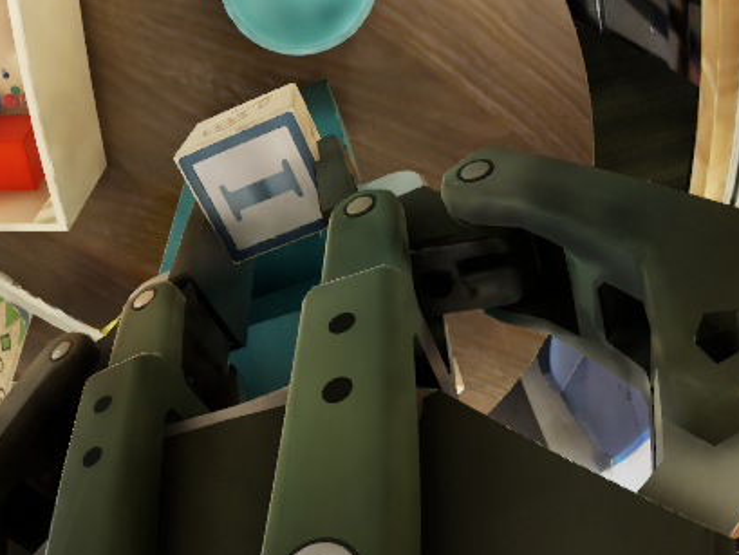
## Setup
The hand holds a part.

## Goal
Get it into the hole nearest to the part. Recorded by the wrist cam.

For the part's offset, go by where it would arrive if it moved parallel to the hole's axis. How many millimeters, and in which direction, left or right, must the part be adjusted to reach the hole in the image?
11 mm, left
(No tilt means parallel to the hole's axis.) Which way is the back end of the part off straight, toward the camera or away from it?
Away from the camera, by 9°.
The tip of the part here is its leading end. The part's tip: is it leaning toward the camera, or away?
toward
